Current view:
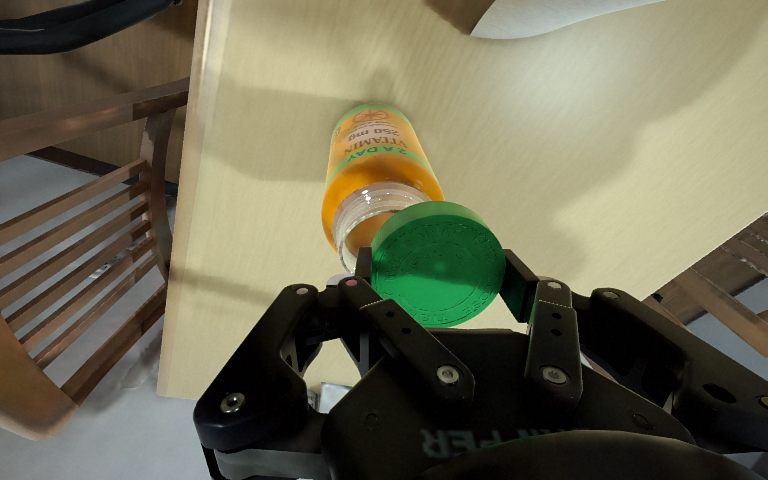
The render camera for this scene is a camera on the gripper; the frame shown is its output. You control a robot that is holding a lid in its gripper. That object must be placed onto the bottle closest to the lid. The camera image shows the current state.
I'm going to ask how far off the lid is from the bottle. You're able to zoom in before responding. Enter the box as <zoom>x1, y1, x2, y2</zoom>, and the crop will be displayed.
<zoom>230, 70, 550, 390</zoom>
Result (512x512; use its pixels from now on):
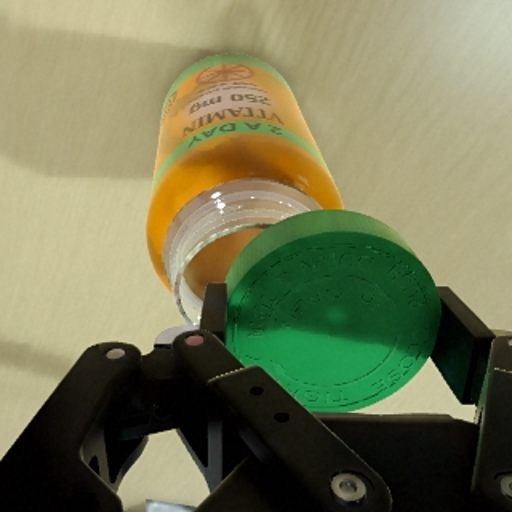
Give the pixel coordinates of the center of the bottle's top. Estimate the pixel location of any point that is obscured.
(255, 292)
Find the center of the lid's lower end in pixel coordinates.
(322, 304)
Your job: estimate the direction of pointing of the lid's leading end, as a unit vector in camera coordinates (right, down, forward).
[-0.03, -0.46, 0.89]
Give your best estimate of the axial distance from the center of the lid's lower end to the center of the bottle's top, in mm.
17
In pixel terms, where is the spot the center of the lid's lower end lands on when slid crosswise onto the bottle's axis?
(260, 322)
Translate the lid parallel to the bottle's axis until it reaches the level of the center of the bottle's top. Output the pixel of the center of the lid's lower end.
(312, 275)
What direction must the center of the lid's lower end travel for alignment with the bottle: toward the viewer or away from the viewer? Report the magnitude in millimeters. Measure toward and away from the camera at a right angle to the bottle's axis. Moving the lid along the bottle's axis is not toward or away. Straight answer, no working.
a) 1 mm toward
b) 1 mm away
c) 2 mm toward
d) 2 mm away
d
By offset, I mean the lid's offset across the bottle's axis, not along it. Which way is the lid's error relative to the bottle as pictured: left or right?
Right
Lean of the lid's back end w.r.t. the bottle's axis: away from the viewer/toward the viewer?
Toward
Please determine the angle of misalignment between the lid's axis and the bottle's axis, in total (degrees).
11
